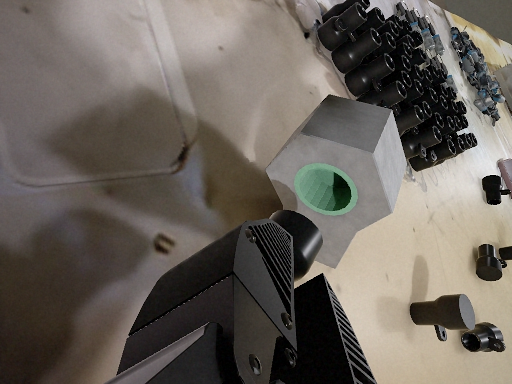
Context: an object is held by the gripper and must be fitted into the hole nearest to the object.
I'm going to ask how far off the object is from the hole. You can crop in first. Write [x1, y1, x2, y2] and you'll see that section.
[210, 110, 370, 270]
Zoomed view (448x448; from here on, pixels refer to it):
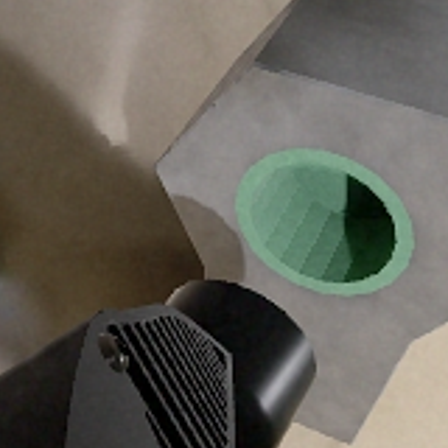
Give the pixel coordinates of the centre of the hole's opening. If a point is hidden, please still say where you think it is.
[320, 225]
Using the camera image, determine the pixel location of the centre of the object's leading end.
[238, 343]
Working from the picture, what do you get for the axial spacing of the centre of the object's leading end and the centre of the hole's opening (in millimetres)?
31 mm
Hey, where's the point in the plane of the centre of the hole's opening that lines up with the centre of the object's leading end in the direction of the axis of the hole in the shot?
[303, 225]
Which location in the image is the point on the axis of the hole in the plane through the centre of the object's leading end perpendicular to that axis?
[257, 344]
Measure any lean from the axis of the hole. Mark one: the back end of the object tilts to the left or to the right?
left
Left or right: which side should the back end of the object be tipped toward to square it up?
Right
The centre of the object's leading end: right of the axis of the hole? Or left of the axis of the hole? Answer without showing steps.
Left
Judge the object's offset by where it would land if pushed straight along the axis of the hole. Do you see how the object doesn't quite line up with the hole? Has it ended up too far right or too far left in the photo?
It's ended up too far left.
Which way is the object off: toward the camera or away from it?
Away from the camera, 2 mm.
